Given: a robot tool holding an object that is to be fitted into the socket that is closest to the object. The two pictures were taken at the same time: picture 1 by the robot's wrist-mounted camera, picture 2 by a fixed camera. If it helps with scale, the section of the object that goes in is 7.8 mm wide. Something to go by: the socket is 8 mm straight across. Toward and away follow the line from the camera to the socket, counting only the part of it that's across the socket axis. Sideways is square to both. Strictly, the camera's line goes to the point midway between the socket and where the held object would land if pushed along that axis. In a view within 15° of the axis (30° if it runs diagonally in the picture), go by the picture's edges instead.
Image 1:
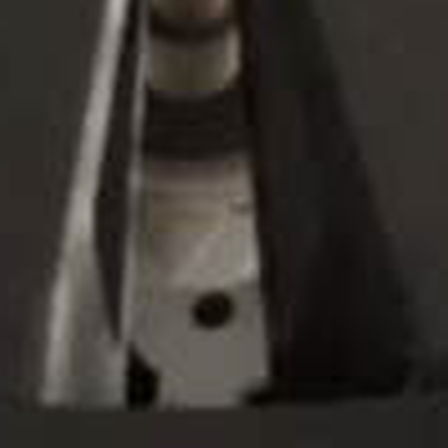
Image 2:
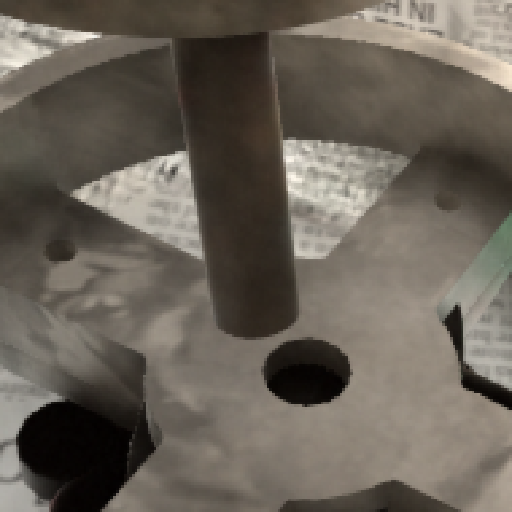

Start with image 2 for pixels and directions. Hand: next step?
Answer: Tilt the object's rear end 6.4° right and 12.3° toward the camera, pivoting on its leading end. Shift the object 5 mm right and 1 mm away from the camera. Then push it straight in.
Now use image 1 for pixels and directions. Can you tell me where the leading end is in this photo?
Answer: (186, 274)
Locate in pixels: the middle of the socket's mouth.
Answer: (210, 307)
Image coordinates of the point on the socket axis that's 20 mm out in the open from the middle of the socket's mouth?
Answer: (193, 282)
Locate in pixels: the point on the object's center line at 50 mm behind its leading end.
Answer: (187, 124)
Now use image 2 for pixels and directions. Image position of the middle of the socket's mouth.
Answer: (307, 371)
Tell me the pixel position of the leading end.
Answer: (257, 311)
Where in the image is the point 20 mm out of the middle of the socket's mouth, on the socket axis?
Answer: (314, 238)
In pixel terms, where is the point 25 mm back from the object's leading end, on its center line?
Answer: (226, 78)
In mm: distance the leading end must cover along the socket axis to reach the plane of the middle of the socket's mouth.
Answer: 10 mm
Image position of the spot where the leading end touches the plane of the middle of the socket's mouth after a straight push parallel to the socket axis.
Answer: (256, 377)
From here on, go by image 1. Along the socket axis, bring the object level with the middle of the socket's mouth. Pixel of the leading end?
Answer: (195, 287)
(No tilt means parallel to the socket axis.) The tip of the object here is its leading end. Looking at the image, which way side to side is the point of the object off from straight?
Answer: Left
